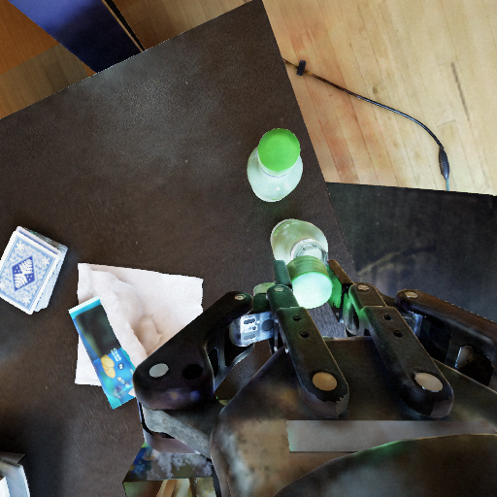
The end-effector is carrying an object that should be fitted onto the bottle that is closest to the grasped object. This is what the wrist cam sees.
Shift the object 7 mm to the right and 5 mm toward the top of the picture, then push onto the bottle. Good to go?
No. Swing the object's tail end 3° to the left and 20° toward the top of the picture, pivoting on its leading end. Then make that move, and guide it straight on.
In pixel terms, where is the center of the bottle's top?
[313, 261]
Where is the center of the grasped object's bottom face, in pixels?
[304, 273]
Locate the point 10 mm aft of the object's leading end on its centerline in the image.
[307, 282]
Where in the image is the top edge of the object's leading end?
[306, 254]
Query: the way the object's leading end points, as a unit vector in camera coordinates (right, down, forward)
[0.00, -0.46, 0.89]
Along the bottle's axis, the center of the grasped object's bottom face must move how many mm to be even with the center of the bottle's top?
Can't tell exactly from nearly end-on: about 2 to 21 mm. A side view would help.
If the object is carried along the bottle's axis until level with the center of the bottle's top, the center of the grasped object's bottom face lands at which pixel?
[302, 270]
